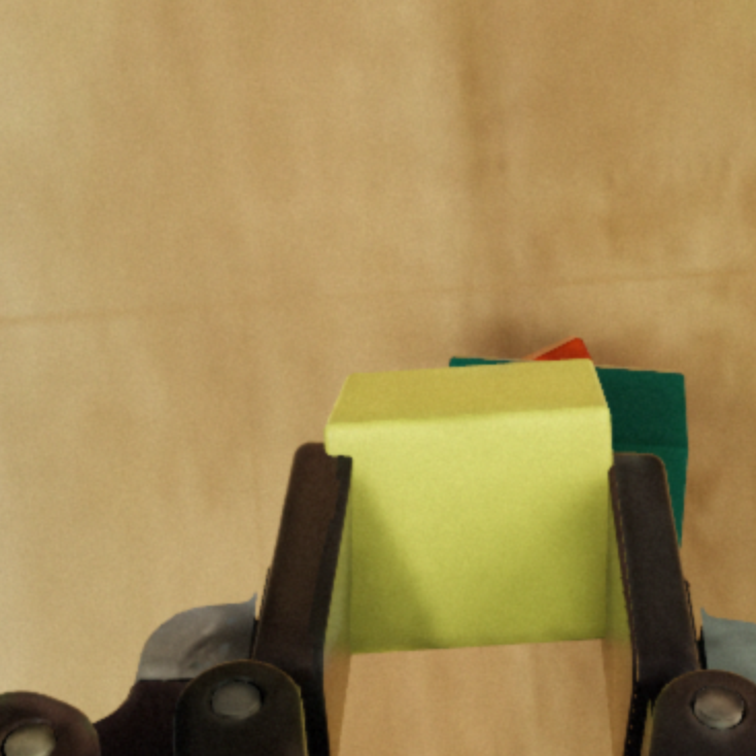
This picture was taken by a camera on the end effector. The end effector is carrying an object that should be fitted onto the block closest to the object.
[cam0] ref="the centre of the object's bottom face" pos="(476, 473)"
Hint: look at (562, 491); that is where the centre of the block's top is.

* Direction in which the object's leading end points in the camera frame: [0.01, -0.08, 1.00]

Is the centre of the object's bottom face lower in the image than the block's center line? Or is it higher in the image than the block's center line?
Higher

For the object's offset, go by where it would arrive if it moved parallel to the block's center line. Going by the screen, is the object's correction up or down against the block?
The correction is down on the screen.
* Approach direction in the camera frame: [0.02, -0.05, 1.00]
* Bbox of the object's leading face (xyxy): [346, 357, 605, 587]

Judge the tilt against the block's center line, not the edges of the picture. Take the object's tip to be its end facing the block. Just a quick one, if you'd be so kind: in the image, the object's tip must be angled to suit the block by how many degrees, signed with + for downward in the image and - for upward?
+1.6°

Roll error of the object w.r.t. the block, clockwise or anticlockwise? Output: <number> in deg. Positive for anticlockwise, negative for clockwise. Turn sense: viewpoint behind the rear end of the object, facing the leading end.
8.4

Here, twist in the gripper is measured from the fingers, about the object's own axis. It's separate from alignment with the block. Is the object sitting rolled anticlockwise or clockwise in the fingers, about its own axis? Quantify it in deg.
5.0° anticlockwise
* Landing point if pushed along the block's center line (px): (478, 458)

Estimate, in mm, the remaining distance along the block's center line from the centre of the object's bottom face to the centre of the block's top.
Can't tell exactly from nearly end-on: probably 17 to 40 mm. A side view would settle it.
